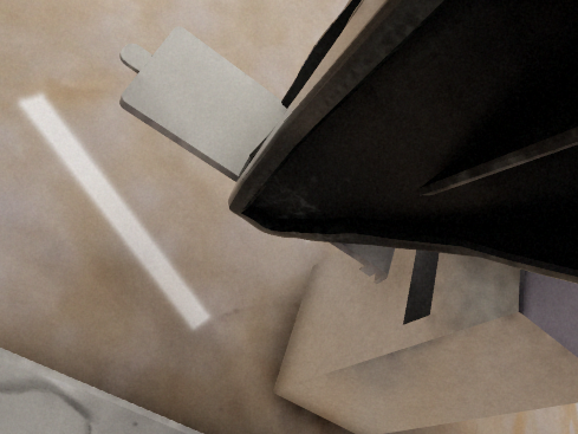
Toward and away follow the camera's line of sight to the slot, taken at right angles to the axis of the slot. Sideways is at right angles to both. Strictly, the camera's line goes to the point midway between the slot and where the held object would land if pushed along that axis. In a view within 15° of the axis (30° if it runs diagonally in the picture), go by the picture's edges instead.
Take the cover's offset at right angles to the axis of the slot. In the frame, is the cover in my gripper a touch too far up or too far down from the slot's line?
up
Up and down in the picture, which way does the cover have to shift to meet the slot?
Down
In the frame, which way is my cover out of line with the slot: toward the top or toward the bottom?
top
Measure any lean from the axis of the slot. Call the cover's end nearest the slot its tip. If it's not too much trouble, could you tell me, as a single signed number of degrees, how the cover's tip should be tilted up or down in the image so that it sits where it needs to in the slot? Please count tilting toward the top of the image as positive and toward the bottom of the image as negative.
-2°
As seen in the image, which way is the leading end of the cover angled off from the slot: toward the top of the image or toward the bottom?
top
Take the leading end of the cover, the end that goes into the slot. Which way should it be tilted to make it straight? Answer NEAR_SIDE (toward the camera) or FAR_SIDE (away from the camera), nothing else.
FAR_SIDE
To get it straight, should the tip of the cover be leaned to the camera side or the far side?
Lean it 5° to the far side.
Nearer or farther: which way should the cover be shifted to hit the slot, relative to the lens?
Nearer
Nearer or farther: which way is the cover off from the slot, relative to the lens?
Farther
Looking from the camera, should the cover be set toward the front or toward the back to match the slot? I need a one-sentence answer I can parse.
It should be set toward the front.
